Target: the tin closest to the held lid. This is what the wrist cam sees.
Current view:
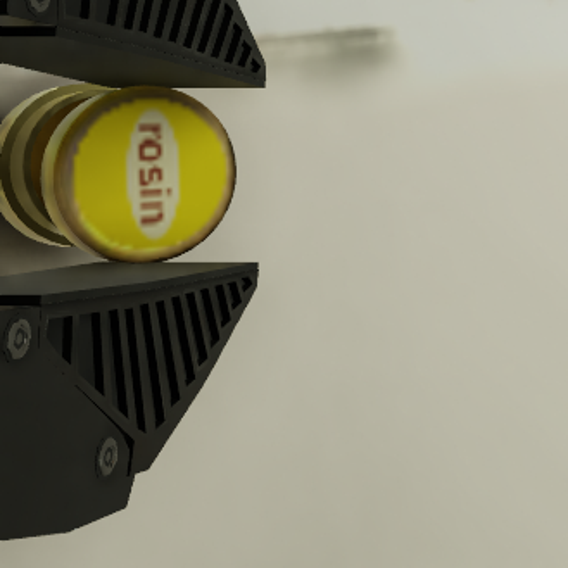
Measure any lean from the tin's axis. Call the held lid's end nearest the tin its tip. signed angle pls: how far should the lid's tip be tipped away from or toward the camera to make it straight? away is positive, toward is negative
-4°
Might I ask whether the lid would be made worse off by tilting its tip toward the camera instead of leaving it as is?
No
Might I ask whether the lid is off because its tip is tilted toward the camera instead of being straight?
No
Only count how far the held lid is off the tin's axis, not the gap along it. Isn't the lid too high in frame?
No
